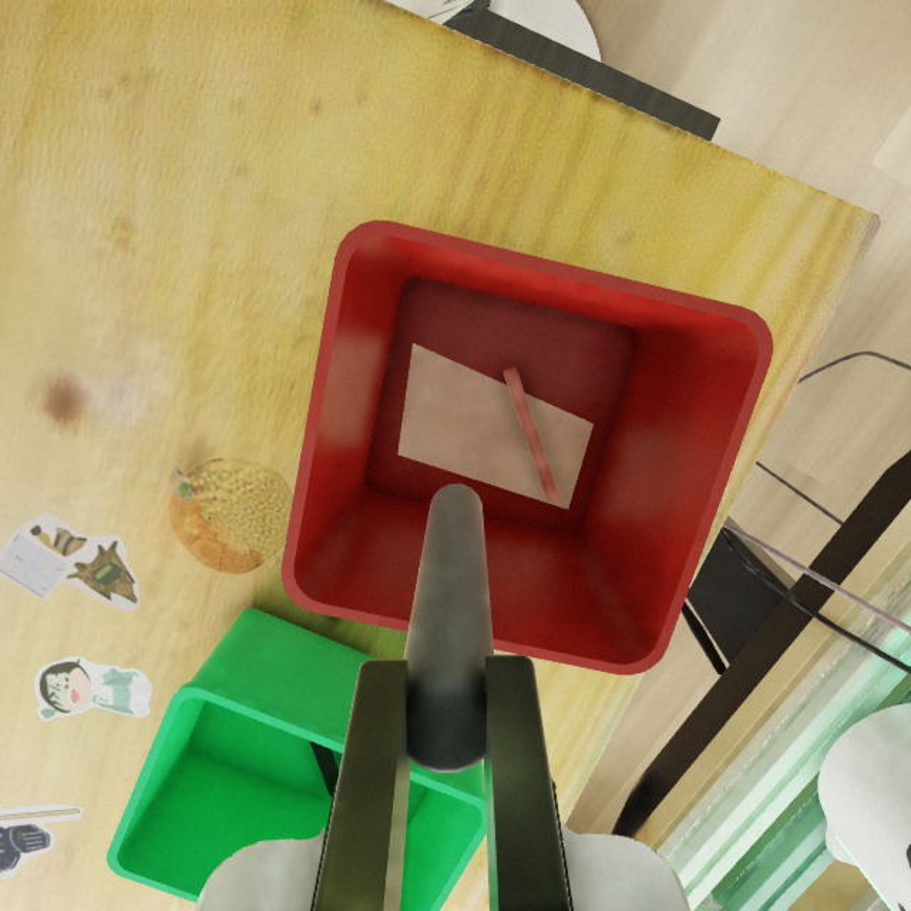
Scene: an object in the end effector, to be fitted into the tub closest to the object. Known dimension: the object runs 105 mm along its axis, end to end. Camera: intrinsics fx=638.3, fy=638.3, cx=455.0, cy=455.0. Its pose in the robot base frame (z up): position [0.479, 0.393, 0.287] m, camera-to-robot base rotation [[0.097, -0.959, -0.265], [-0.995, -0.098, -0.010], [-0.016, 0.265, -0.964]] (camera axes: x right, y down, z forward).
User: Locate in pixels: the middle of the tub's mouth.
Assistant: (514, 468)
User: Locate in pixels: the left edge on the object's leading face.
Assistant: (430, 509)
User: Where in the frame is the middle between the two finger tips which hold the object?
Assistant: (447, 704)
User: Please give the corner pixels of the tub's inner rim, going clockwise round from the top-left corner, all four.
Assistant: (355, 227), (770, 327), (647, 670), (290, 593)
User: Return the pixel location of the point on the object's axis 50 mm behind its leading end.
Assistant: (453, 574)
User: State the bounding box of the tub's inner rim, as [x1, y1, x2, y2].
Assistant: [290, 227, 770, 670]
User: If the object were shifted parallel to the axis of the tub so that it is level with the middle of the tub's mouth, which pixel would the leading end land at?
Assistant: (456, 492)
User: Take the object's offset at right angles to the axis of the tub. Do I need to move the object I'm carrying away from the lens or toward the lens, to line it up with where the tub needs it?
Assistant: I need to move it toward the lens.
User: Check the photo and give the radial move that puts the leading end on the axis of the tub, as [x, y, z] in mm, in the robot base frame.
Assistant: [10.0, -17.9, 0.0]
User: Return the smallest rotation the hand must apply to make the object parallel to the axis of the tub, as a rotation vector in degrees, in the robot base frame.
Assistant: [0, -2, 0]
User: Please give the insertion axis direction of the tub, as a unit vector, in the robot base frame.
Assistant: [0.00, 0.00, -1.00]
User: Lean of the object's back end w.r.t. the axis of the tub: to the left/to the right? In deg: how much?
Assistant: 0 degrees
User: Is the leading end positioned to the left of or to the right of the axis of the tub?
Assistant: left
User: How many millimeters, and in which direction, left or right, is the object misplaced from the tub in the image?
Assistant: 19 mm, left
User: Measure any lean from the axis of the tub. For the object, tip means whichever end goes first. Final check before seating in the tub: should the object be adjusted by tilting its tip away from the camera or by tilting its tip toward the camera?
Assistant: It should be adjusted by tilting its tip 2° toward the camera.
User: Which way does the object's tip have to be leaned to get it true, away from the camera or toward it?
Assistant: Toward
